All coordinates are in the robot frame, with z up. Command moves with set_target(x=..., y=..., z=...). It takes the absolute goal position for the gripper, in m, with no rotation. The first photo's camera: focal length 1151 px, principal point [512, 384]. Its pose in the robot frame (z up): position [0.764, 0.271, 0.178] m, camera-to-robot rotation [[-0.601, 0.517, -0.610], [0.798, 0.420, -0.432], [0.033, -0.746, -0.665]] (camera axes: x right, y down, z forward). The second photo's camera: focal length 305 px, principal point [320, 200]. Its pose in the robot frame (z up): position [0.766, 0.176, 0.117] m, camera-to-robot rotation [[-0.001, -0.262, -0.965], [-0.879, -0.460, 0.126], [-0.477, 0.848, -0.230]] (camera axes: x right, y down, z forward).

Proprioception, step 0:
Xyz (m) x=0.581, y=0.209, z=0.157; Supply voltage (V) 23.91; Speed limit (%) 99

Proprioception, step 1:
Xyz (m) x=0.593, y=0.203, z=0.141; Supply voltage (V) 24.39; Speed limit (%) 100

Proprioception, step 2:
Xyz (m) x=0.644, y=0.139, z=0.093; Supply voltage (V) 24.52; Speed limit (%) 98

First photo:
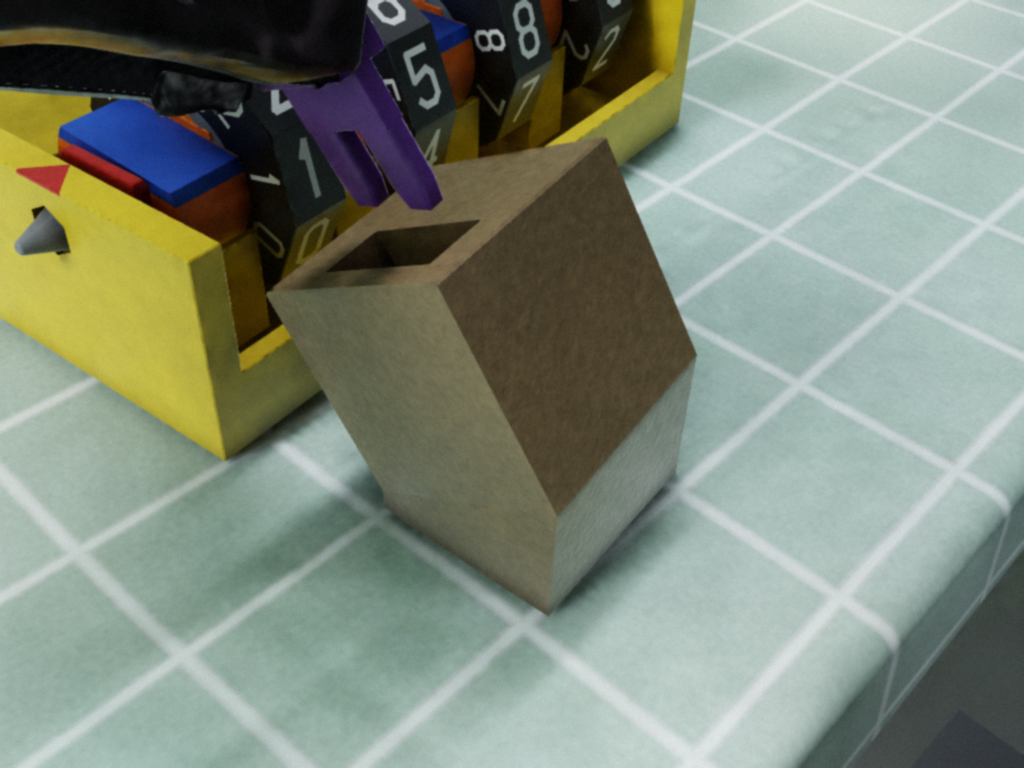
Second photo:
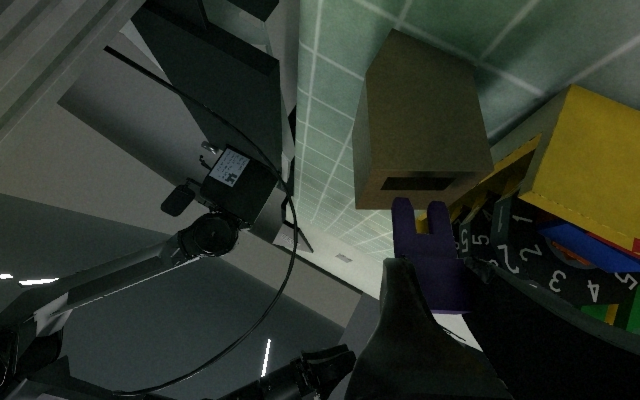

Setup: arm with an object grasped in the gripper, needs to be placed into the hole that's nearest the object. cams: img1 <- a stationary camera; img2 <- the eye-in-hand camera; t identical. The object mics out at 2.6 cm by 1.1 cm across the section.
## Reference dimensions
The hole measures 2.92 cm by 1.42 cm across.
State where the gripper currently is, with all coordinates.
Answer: x=0.644, y=0.139, z=0.093
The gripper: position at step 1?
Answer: x=0.593, y=0.203, z=0.141
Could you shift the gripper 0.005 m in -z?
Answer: set_target(x=0.644, y=0.139, z=0.088)
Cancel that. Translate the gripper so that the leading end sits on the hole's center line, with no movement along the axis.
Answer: set_target(x=0.650, y=0.141, z=0.093)
